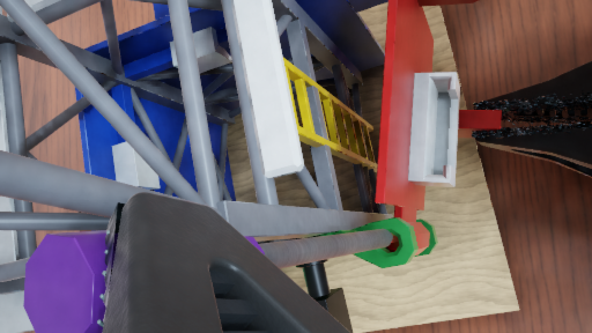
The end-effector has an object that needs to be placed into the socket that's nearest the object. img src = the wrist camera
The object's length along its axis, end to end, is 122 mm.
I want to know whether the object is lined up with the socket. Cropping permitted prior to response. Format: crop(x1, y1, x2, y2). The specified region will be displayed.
crop(350, 160, 470, 280)
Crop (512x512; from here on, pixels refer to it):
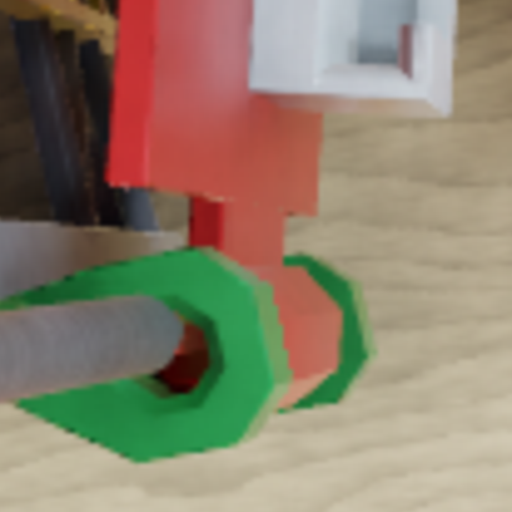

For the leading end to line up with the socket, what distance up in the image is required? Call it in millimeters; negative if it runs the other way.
-2.1

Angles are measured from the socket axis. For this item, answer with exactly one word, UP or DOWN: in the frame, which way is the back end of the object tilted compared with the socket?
DOWN

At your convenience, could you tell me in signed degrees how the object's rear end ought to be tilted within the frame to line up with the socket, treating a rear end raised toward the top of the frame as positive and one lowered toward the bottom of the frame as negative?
+2°

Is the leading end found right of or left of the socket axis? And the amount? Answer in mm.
1.3 mm right

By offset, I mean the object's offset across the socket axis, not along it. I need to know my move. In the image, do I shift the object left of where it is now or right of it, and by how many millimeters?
Left of it, 1.3 mm

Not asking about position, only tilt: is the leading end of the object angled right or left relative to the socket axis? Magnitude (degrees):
10° right

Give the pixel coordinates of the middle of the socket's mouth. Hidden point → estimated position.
(163, 355)

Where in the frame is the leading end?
(170, 329)

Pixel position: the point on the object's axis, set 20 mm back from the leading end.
(65, 346)

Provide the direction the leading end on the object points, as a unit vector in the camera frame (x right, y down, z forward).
[0.52, 0.05, 0.85]

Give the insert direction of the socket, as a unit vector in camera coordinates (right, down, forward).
[0.36, 0.10, 0.93]

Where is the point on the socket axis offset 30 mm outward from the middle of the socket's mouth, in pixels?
(75, 370)

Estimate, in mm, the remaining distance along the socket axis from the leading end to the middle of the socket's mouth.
Unclear when looking along the axis: probably 0 to 14 mm. A look from the side would help.

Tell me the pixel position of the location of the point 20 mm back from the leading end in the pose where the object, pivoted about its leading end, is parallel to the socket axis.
(114, 336)

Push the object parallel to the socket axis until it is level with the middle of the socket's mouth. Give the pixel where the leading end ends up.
(179, 328)
